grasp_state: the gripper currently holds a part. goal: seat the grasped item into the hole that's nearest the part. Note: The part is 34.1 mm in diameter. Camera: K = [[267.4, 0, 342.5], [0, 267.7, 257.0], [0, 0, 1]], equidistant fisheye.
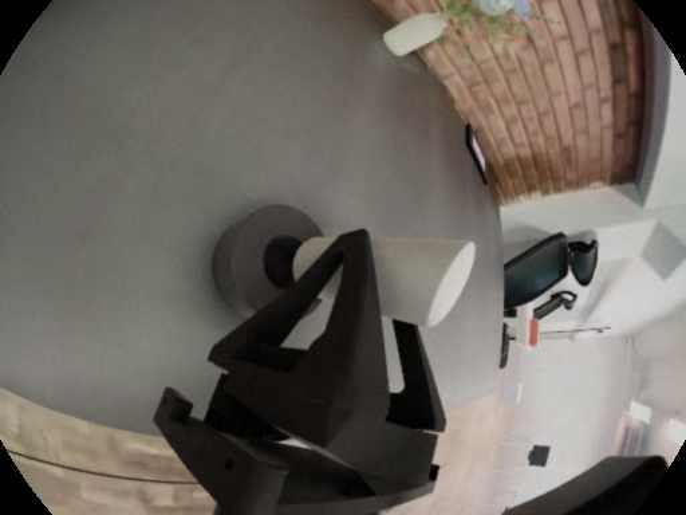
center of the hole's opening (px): [287, 262]
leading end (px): [316, 266]
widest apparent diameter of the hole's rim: 56 px
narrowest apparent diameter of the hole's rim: 46 px
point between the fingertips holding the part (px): [374, 256]
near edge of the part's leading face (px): [291, 270]
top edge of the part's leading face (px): [315, 237]
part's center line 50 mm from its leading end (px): [384, 276]
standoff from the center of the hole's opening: 20.2 mm
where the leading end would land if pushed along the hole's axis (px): [296, 269]
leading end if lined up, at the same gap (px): [307, 258]
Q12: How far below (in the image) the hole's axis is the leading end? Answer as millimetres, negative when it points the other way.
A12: +5.2
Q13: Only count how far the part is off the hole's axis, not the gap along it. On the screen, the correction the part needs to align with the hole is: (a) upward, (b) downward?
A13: (a) upward
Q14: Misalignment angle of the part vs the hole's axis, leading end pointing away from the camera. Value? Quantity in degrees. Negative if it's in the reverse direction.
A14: +4
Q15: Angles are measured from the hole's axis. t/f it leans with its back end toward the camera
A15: true
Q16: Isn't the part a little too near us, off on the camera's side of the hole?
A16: No
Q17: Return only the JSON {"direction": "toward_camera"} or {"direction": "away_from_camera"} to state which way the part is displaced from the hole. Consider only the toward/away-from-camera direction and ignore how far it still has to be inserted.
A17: {"direction": "away_from_camera"}
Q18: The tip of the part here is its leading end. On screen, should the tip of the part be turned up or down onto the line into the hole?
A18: down
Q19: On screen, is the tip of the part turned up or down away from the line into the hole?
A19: up
